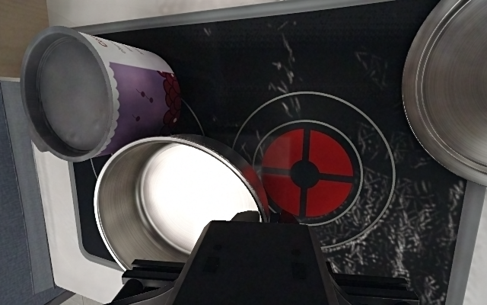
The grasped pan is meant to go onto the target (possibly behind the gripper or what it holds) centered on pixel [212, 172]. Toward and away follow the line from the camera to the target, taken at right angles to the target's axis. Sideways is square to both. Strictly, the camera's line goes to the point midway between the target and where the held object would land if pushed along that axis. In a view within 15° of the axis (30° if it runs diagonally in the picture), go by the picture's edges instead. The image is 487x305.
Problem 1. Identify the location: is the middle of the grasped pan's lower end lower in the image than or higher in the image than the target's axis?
Lower

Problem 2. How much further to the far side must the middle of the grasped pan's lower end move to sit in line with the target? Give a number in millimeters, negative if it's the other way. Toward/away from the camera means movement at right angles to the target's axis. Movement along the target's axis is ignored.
-12.7

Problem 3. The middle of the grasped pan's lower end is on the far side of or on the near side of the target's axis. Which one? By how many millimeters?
12.7 mm to the far side

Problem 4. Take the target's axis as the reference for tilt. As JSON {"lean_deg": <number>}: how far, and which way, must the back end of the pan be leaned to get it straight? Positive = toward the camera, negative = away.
{"lean_deg": -2}

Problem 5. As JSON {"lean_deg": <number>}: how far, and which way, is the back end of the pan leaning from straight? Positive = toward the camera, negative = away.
{"lean_deg": 2}

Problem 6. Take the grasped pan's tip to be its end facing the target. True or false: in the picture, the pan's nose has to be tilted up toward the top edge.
False

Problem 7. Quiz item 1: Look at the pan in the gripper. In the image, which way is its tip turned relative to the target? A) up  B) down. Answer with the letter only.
A
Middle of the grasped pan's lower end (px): (198, 202)
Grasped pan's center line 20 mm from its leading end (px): (183, 220)
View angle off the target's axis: 32°
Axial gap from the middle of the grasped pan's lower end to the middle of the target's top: 12.5 mm
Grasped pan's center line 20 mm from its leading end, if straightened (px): (179, 216)
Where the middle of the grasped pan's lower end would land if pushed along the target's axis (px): (207, 195)
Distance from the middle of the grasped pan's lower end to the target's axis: 17.1 mm
